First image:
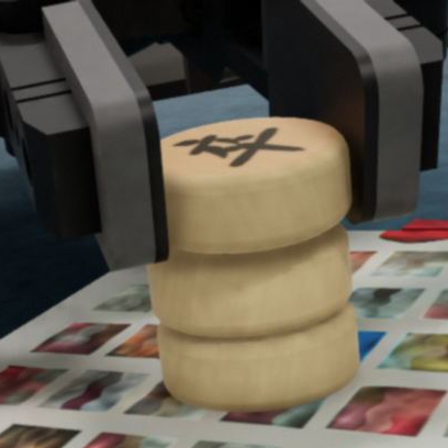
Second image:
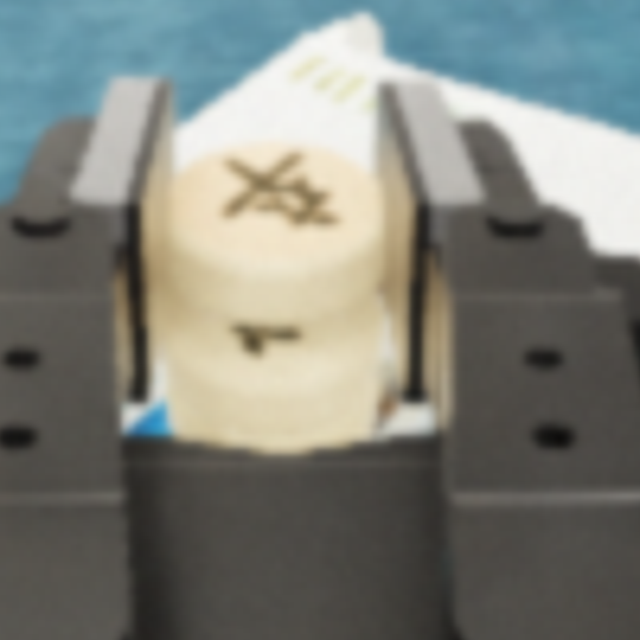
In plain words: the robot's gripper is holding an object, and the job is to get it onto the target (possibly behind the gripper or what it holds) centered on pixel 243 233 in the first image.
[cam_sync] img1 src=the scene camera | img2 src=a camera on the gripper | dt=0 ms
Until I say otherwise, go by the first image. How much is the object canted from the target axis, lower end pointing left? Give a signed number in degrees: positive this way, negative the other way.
1
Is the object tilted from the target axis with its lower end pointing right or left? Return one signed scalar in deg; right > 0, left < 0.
-1
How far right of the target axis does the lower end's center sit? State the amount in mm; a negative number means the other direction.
0.5
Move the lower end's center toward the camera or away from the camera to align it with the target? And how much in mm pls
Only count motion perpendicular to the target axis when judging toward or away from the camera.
3.8 mm away
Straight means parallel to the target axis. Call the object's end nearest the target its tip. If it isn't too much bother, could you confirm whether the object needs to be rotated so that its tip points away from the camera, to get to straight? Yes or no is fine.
No
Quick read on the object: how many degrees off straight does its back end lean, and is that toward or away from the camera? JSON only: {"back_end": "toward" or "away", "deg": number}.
{"back_end": "toward", "deg": 6}
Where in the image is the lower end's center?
x=246, y=219
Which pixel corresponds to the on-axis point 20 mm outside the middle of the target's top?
x=225, y=76
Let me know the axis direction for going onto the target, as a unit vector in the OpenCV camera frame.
[0.17, 0.94, 0.29]
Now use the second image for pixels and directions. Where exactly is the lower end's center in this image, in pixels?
x=275, y=264
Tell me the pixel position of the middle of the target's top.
x=271, y=304
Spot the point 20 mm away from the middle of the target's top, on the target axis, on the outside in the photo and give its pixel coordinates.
x=270, y=171
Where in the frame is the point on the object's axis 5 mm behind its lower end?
x=275, y=230
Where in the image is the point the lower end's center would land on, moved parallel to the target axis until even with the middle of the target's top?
x=275, y=281
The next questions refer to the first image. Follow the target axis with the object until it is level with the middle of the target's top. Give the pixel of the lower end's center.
x=248, y=240
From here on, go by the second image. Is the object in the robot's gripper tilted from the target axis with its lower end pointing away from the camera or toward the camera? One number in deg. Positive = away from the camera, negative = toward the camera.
-6
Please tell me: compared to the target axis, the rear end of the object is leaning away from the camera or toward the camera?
Away
